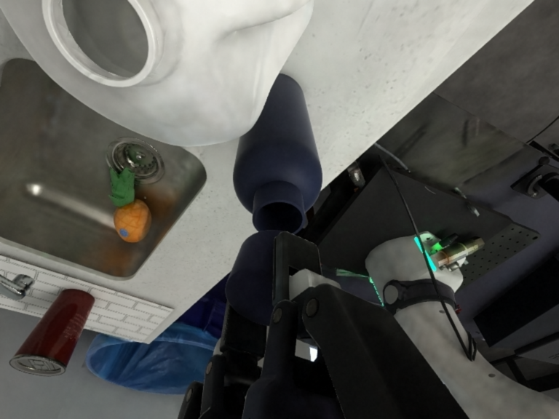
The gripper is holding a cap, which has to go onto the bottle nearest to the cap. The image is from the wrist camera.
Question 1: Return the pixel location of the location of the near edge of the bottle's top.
x=278, y=199

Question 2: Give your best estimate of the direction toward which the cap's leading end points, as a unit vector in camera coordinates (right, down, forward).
[0.15, -0.56, 0.82]

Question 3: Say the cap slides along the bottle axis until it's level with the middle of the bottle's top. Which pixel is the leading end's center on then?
x=276, y=208

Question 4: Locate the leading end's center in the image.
x=277, y=259

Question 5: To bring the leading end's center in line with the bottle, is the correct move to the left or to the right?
right

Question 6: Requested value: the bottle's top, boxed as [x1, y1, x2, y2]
[252, 199, 305, 238]

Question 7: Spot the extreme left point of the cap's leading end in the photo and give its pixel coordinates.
x=240, y=255

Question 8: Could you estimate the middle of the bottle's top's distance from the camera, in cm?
19.2 cm

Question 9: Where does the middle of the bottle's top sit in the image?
x=278, y=220

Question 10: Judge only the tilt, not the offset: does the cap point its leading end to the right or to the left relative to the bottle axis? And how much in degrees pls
10° right

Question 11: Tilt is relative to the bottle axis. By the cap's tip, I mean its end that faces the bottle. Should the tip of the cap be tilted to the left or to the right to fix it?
The tip should be tilted to the left.

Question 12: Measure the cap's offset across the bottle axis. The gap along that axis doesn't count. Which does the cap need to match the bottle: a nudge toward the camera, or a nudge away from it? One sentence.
It needs a nudge away from the camera.

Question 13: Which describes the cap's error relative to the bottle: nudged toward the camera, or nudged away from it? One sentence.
It's nudged toward the camera.

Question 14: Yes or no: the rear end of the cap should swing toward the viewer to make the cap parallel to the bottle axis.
no

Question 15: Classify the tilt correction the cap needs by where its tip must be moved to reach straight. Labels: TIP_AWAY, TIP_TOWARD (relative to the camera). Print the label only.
TIP_TOWARD

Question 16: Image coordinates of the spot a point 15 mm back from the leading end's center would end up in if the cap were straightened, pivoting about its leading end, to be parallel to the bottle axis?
x=278, y=282

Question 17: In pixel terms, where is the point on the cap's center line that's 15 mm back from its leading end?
x=272, y=280
